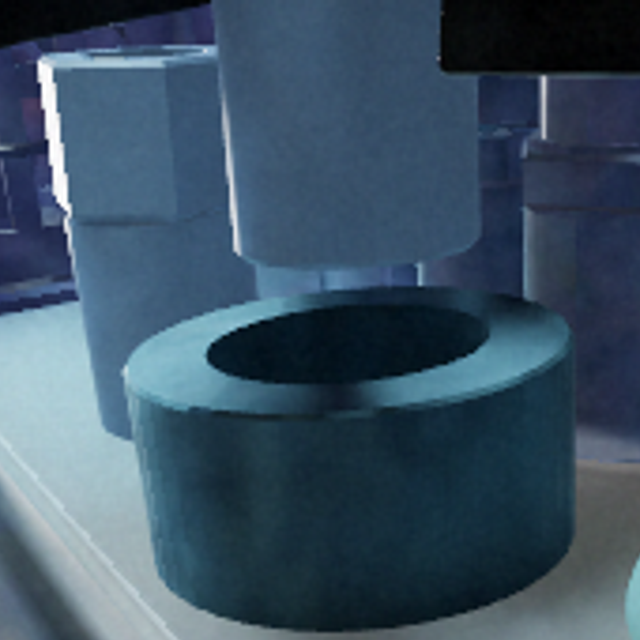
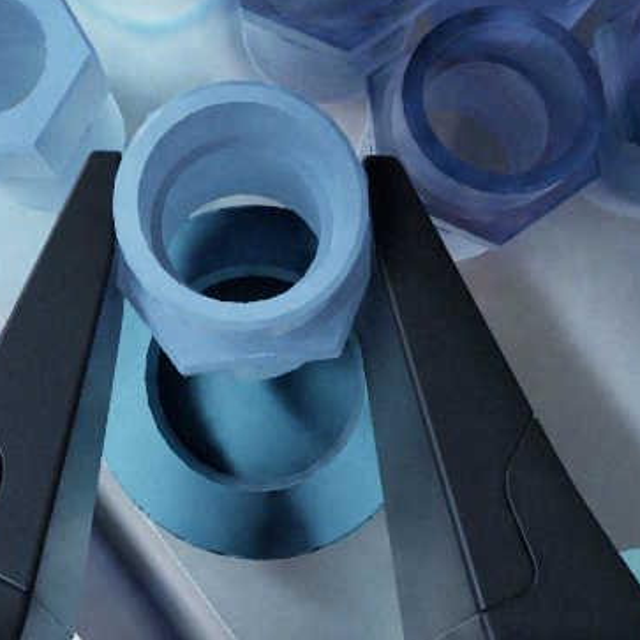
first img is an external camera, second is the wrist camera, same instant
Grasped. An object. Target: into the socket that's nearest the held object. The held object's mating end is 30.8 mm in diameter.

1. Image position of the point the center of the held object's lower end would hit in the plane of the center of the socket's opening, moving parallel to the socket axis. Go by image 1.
[362, 308]
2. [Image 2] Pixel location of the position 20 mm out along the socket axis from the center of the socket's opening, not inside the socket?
[251, 373]
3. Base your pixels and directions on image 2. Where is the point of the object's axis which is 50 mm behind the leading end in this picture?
[239, 210]
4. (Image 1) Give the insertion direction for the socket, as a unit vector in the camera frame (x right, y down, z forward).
[0.08, 0.90, 0.42]
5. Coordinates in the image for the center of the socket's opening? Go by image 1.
[347, 340]
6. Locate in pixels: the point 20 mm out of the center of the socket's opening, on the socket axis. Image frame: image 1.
[332, 166]
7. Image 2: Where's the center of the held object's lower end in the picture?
[245, 275]
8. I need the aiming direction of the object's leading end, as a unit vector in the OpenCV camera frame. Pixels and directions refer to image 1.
[0.06, 0.92, 0.39]
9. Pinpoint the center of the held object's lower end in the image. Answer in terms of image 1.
[358, 247]
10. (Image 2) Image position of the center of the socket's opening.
[253, 374]
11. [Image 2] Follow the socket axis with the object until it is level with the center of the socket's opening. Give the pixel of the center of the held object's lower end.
[246, 279]
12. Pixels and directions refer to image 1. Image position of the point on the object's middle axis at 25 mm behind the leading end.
[346, 35]
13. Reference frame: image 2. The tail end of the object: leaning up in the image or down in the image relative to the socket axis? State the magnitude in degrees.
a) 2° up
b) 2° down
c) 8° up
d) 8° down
a
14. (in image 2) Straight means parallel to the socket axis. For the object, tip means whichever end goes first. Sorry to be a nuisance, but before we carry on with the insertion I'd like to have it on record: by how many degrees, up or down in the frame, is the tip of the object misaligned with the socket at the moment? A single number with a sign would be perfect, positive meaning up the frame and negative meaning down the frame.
-2°
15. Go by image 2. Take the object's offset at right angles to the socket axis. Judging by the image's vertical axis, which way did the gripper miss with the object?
Up
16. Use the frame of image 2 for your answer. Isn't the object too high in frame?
Yes
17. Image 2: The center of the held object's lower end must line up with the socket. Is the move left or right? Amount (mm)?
Right, 0.8 mm
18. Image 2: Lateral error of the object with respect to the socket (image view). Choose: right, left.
Left
